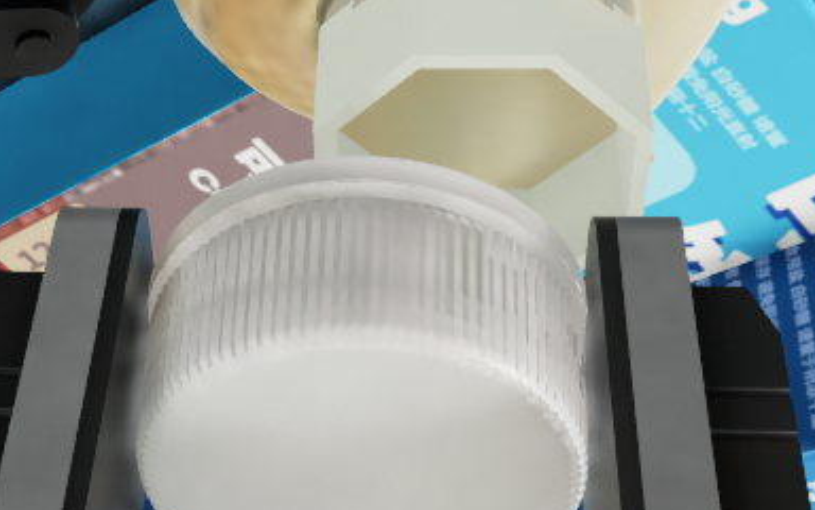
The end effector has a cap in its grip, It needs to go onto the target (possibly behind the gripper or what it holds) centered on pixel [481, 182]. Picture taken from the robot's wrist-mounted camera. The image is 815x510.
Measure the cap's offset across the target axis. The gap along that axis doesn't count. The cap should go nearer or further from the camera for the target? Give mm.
Nearer, 1.6 mm.
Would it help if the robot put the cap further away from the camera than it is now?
No
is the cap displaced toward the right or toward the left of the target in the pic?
toward the left
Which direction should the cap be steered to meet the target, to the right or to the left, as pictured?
It should be steered to the right.
